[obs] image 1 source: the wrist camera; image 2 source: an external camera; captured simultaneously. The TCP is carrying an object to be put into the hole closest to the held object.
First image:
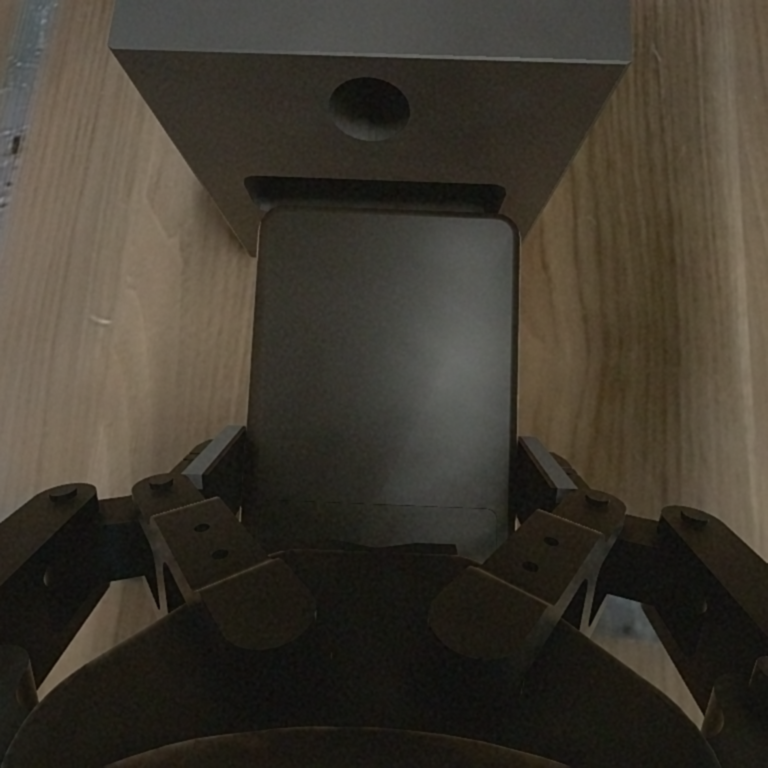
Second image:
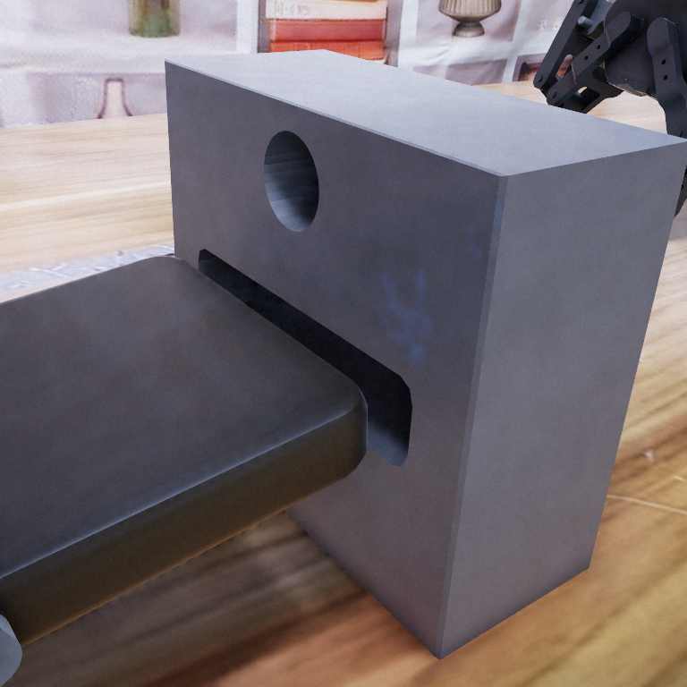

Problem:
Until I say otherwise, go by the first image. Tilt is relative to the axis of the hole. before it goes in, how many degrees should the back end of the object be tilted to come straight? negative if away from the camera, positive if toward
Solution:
+6°
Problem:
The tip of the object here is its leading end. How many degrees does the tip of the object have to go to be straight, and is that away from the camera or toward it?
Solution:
6°, away from the camera
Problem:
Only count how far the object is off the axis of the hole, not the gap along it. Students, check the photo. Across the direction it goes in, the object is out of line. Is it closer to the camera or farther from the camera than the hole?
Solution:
Closer
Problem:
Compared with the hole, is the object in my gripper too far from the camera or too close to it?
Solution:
It's too close to the camera.
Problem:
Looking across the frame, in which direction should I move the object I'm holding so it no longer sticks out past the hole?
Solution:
To the left.
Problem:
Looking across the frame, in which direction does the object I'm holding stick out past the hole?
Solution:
To the right.
